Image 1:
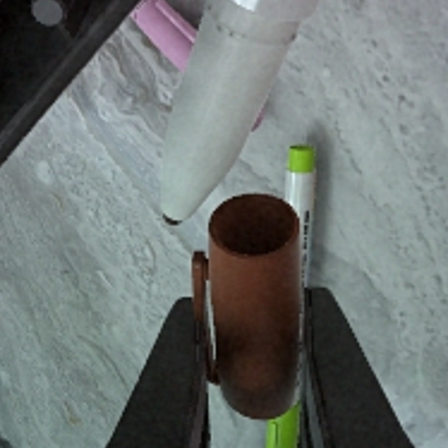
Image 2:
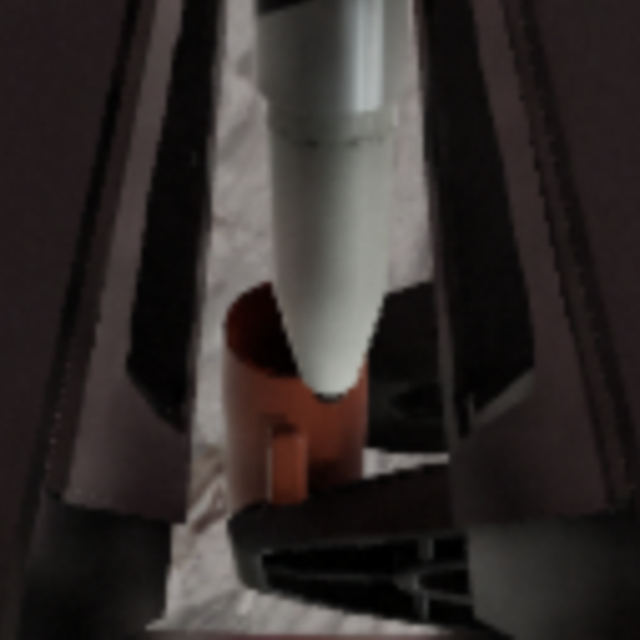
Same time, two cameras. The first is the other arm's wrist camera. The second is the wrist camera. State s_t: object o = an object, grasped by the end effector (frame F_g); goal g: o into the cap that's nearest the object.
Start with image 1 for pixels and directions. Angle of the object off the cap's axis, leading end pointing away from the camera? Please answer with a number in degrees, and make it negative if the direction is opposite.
2

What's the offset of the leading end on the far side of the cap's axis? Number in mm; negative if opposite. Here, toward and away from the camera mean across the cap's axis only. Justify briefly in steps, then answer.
Image 1: leading end at (170, 222), cap at (254, 224)
Image 2: leading end at (329, 402), cap at (293, 327)
Let g be the gap along the axis, d the offset away from image 1's camera, and s the offset to the right in image 1
s ≈ -9.5 mm
In image 1 it looks 0.3 mm out along the axis: 0.67 g + 0.74 d + 0.06 s = 0.3
In image 2 it looks 2.5 mm across the axis (right is positive): -0.99 d - 0.11 s = 2.5
Solving: g = 2.9 mm, d = -1.5 mm
So: -1.5

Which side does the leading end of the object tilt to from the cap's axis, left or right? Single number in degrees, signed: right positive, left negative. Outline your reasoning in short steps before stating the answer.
Leading end at (170, 222)
20 mm back along its center line: (223, 89)
If it were straight, that would be at (151, 79)
The difference has a component of 70.5 px right
At about 10.54 px/mm, that's 70.5 / 10.54 = 6.7 mm
Its rear end leans asin(6.7 / 20) = 20° that way, so its leading end points left
So: -20
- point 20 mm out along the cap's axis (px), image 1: (250, 88)
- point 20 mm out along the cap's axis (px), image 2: (292, 198)
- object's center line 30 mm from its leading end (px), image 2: (330, 101)
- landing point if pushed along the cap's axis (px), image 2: (329, 418)
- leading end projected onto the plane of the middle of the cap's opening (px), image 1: (173, 239)

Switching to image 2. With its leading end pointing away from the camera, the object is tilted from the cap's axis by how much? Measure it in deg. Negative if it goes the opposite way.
-20

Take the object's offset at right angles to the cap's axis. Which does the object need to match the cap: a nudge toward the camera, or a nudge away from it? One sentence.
It needs a nudge away from the camera.
